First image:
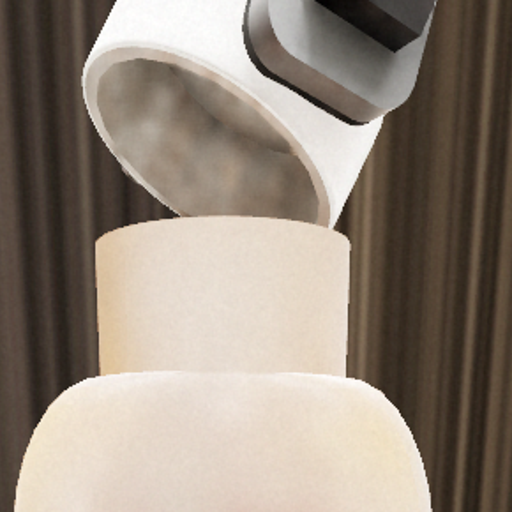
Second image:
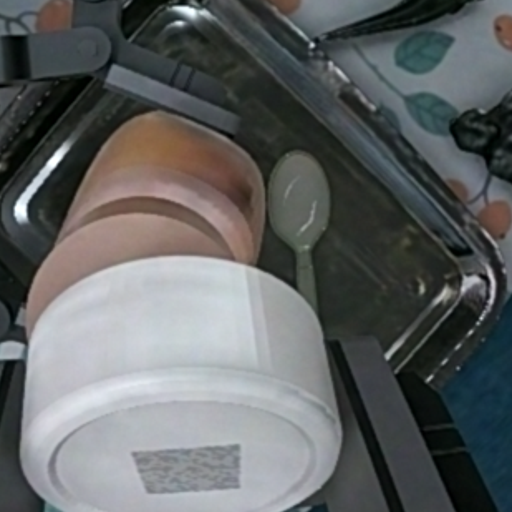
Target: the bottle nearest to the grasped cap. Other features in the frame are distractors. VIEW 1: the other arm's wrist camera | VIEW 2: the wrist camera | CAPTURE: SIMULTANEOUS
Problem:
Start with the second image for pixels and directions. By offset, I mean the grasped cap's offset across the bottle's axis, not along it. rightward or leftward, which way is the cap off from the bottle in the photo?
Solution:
rightward
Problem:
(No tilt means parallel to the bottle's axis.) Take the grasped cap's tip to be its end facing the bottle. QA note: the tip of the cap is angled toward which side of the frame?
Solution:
Left
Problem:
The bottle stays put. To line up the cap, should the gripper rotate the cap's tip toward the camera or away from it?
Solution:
Rotate the tip 30° away from the camera.
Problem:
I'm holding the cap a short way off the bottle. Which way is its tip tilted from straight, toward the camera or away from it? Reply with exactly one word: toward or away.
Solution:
toward
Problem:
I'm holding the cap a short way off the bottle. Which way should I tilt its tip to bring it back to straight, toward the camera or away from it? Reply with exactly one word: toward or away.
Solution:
away
